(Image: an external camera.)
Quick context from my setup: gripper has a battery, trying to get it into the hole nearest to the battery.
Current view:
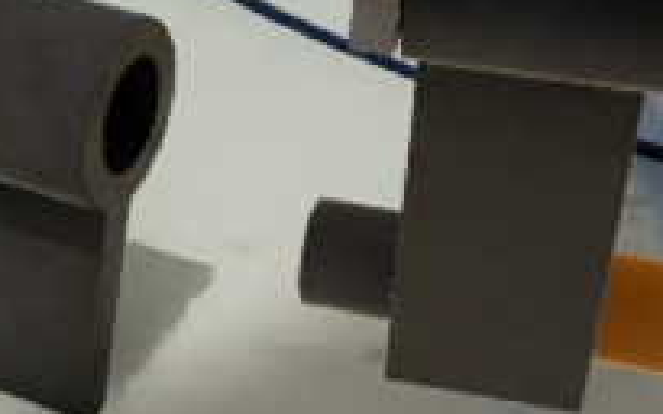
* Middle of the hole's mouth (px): [132, 115]
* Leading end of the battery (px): [304, 248]
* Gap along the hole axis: 28 mm
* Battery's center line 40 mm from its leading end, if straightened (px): [615, 344]
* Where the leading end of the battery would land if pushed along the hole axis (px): [113, 190]
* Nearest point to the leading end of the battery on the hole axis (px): [324, 169]

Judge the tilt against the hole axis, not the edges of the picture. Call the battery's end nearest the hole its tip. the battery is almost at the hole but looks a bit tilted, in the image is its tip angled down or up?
its tip is angled down.

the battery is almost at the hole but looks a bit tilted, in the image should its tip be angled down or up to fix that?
its tip should be angled up.

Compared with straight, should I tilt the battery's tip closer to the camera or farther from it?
Farther from the camera.

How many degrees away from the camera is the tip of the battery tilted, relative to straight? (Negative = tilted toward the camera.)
-13°
